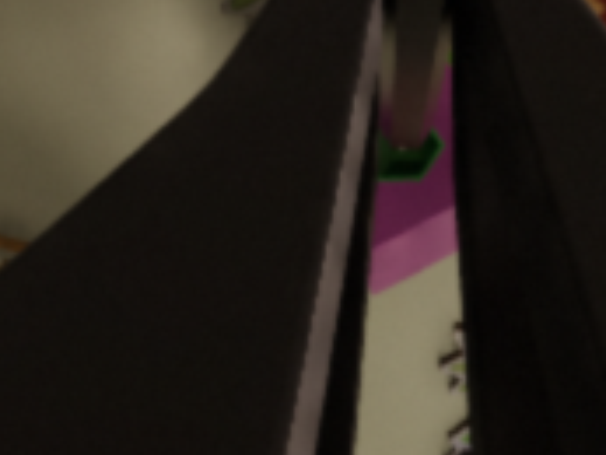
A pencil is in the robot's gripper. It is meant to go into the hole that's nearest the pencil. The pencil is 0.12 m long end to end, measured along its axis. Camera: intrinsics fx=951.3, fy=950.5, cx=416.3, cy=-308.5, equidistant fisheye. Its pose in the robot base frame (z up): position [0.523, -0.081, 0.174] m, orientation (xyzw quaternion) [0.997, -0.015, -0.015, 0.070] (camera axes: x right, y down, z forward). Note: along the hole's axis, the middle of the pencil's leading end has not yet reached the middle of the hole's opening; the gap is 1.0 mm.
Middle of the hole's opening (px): (400, 146)
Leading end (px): (403, 146)
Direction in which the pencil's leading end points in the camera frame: [-0.03, 0.63, 0.78]
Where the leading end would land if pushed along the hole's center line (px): (403, 148)
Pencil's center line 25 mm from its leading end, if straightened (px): (393, 83)

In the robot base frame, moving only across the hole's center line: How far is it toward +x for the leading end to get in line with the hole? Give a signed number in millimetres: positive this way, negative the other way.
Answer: -0.5

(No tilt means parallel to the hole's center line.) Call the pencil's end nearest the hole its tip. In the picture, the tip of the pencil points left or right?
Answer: left

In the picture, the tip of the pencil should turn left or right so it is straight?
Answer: right

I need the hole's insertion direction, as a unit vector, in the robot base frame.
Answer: [0.00, -0.82, -0.57]

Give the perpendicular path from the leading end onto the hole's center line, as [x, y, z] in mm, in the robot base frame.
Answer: [-0.5, 0.2, -0.3]

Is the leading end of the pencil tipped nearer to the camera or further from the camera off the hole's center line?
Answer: Further

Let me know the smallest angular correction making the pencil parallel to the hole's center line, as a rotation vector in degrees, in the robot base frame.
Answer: [-8, -2, 4]
